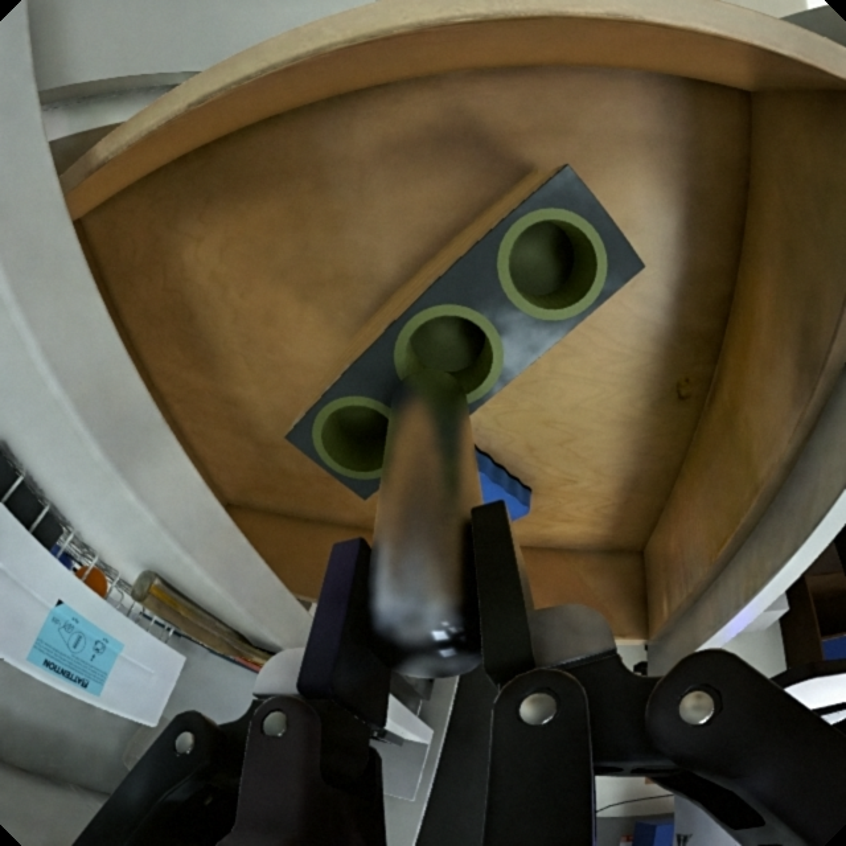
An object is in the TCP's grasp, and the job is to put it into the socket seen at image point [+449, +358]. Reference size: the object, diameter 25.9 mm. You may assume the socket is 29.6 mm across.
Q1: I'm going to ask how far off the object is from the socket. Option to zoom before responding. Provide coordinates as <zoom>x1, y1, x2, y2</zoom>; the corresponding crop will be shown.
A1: <zoom>300, 270, 710, 680</zoom>
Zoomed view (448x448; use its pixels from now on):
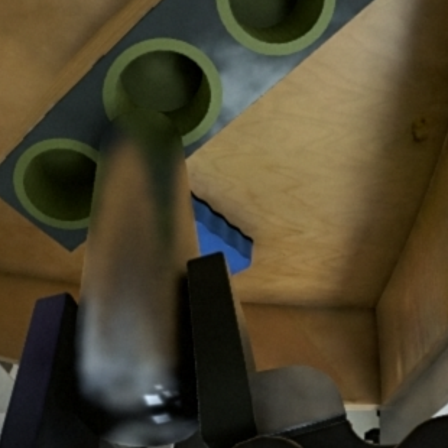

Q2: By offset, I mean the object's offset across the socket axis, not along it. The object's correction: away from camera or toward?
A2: Toward the camera.

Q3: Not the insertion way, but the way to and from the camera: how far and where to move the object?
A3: 15 mm closer to the camera

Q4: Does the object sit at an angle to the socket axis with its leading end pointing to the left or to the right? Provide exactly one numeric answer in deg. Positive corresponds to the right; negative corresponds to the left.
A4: -2

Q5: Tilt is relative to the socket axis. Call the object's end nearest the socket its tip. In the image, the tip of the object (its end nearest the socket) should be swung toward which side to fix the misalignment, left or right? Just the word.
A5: right

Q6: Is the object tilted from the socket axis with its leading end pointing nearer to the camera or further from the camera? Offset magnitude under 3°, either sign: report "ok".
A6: Nearer

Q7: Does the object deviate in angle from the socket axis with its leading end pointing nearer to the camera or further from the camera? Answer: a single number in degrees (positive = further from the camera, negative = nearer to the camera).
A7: -4
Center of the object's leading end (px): (141, 143)
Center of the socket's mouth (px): (162, 96)
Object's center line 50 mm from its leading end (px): (142, 255)
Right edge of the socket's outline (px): (211, 97)
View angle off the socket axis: 20°
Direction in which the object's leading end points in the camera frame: [0.01, -0.55, 0.83]
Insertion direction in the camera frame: [0.04, -0.49, 0.87]
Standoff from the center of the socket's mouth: 1 mm
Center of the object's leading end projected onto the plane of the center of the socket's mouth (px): (141, 141)
